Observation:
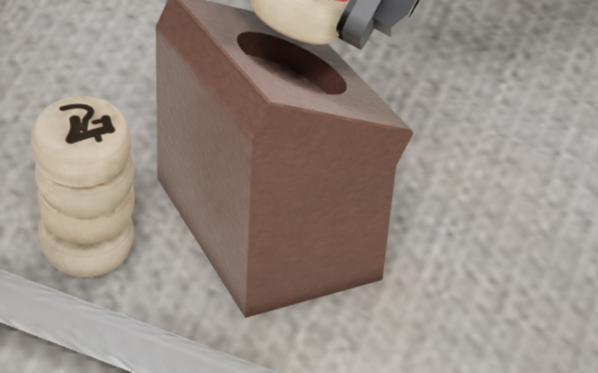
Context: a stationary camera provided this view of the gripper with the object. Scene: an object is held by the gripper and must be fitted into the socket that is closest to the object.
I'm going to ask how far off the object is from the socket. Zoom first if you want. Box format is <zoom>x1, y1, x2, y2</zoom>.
<zoom>160, 0, 390, 230</zoom>
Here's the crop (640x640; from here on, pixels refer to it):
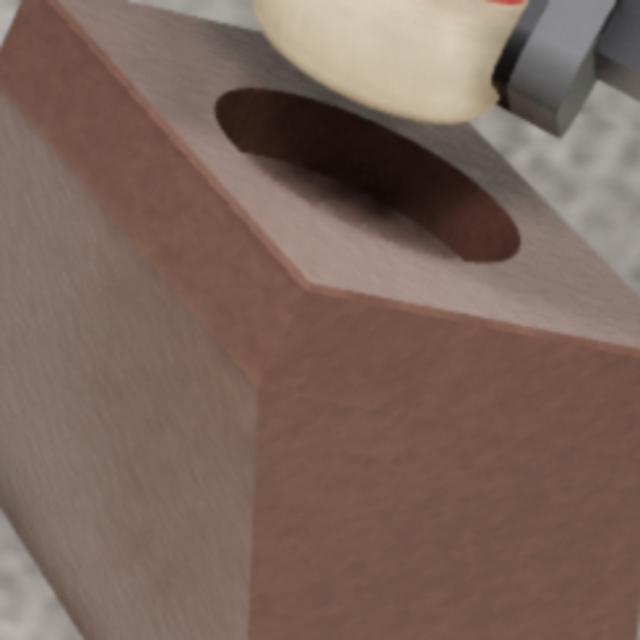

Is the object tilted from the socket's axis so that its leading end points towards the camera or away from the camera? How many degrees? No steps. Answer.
Away, 4.8°

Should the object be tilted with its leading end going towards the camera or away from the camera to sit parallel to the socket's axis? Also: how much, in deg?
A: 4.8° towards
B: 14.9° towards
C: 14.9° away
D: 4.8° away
A

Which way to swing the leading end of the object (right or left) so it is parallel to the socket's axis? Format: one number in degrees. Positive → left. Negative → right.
1.0

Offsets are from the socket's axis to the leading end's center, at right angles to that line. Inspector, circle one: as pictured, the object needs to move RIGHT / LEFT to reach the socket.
Right

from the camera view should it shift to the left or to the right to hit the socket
to the right

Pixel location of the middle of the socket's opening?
(368, 174)

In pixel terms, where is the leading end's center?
(368, 59)

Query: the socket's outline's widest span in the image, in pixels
337 px

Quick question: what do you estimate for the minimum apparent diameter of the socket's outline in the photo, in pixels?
103 px

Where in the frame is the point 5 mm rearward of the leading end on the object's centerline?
(390, 12)

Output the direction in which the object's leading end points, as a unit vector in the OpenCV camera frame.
[-0.39, 0.81, 0.44]

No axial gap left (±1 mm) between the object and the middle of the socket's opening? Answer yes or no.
No

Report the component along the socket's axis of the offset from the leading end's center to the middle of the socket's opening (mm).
9.9 mm

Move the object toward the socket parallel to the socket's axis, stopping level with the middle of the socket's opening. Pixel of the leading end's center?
(322, 154)

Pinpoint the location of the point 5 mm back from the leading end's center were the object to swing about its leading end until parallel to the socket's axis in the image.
(392, 11)

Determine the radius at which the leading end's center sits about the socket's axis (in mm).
4.6 mm
